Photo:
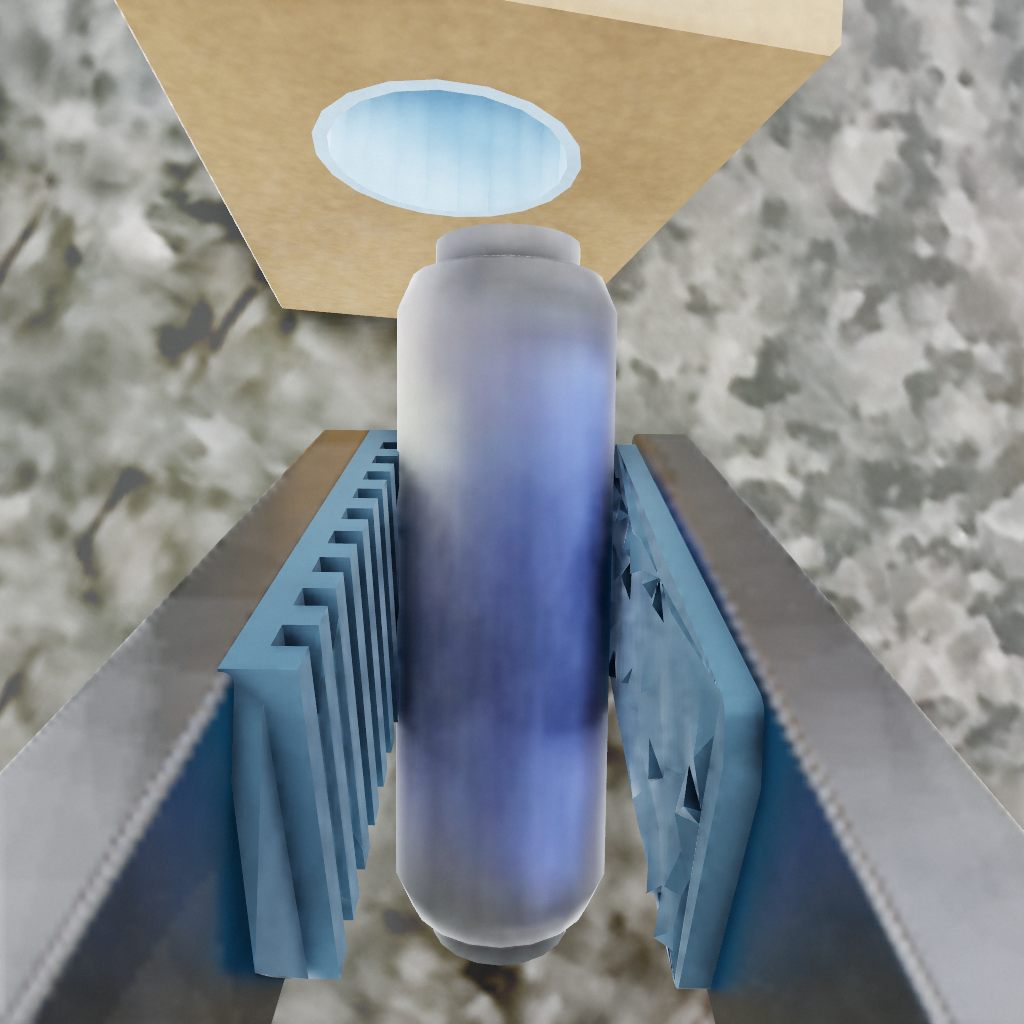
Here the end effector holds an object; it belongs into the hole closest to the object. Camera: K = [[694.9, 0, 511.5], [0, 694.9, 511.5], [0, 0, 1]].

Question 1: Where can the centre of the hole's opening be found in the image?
(449, 161)
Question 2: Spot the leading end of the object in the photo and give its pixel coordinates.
(508, 248)
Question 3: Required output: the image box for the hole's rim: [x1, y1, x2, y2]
[326, 90, 565, 211]
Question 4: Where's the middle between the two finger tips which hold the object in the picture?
(504, 536)
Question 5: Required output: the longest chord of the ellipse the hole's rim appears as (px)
241 px
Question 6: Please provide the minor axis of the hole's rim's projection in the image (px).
119 px
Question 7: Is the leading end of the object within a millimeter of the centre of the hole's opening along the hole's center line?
No
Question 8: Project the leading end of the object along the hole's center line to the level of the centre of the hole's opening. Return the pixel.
(511, 165)
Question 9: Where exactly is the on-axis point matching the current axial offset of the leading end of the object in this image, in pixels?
(445, 243)
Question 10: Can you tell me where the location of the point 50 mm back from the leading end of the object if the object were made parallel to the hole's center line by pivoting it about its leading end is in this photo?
(486, 762)
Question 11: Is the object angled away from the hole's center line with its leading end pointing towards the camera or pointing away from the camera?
Towards
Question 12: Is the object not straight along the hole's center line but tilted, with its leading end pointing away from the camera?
No
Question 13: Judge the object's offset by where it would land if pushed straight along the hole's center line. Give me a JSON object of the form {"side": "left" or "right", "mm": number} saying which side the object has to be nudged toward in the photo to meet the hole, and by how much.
{"side": "left", "mm": 6.1}
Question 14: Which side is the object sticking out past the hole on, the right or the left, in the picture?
right
